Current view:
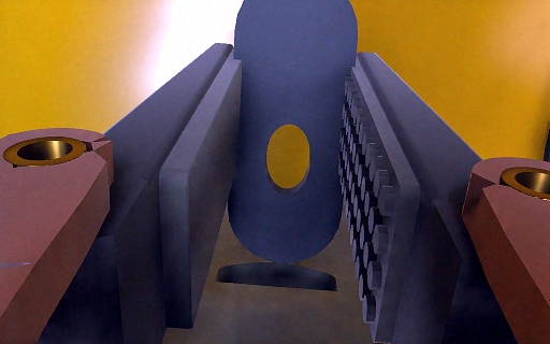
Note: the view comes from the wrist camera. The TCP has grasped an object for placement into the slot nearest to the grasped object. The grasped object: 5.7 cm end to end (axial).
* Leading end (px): (281, 258)
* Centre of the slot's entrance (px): (277, 274)
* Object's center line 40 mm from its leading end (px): (294, 65)
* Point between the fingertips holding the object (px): (291, 100)
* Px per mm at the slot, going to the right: 4.3
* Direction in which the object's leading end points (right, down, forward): [-0.06, 0.98, 0.18]
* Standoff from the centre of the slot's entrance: 9.1 mm
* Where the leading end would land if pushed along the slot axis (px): (278, 296)
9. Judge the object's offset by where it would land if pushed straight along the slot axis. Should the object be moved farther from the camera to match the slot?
Yes
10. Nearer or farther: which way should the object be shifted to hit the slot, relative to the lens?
Farther
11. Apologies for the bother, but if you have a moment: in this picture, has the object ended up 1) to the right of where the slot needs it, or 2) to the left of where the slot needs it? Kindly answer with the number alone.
1
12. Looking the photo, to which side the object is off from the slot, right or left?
Right
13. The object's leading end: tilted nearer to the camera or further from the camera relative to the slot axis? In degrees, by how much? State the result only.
Nearer, 8°
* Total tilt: 8°
